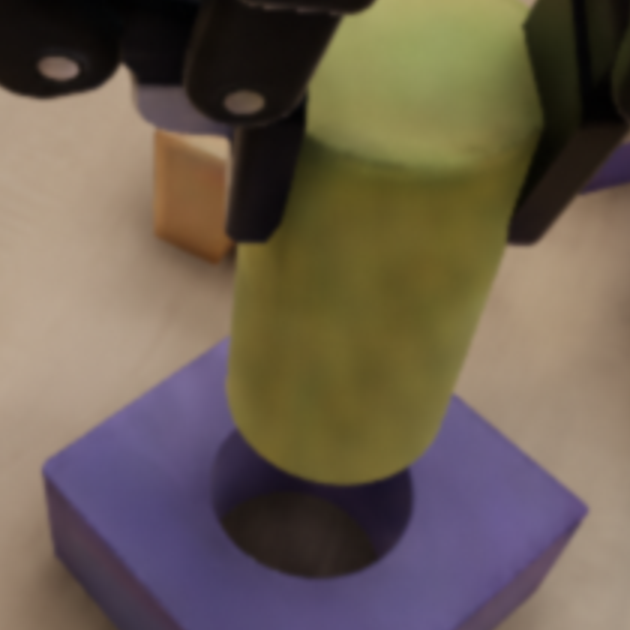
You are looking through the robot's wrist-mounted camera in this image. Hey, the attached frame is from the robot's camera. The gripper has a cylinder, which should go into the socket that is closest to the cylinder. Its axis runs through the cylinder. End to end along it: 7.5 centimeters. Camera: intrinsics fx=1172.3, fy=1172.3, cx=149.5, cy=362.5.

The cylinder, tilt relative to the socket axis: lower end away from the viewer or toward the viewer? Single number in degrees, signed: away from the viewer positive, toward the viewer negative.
1

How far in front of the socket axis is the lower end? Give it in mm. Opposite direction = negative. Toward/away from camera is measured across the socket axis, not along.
-4.0

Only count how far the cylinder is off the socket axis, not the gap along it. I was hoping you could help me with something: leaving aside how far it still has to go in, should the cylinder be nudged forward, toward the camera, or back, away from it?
forward
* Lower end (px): (334, 391)
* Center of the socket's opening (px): (310, 485)
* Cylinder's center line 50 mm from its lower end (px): (377, 197)
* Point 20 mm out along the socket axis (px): (323, 430)
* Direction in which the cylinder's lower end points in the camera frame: [0.01, 0.57, 0.82]
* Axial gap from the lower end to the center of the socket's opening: 27.0 mm
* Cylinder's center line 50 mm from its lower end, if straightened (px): (379, 191)
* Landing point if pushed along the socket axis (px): (316, 469)
